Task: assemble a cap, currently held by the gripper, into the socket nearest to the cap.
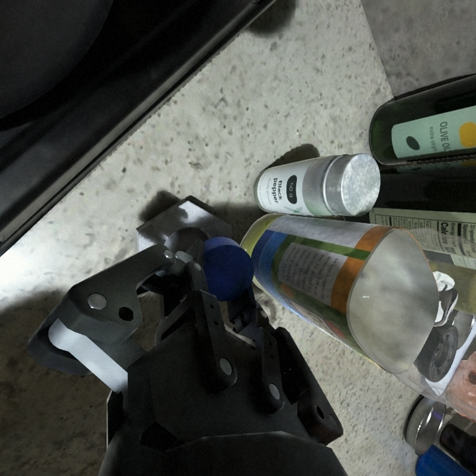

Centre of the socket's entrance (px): [190, 254]
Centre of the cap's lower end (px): [218, 262]
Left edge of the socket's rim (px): [161, 258]
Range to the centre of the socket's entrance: 19.5 cm
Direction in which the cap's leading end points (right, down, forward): [-0.27, -0.24, 0.93]
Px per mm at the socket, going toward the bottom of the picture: 1.2
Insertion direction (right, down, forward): [-0.47, -0.16, 0.87]
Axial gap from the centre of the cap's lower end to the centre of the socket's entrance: 19 mm
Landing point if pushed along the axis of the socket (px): [210, 256]
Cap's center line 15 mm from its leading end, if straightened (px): [226, 267]
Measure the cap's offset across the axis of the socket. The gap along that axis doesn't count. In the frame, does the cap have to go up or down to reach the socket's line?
It has to go up in the frame.
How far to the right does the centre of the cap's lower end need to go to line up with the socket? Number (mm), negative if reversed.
-17
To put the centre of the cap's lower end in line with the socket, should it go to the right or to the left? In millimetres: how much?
17 mm left
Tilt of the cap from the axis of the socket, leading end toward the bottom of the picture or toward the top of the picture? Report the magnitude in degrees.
3° up
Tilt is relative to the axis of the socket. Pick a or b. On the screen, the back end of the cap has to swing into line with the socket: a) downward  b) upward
b
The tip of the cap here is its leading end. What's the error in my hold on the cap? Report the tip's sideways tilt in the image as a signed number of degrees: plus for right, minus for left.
13°
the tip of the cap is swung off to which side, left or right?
right
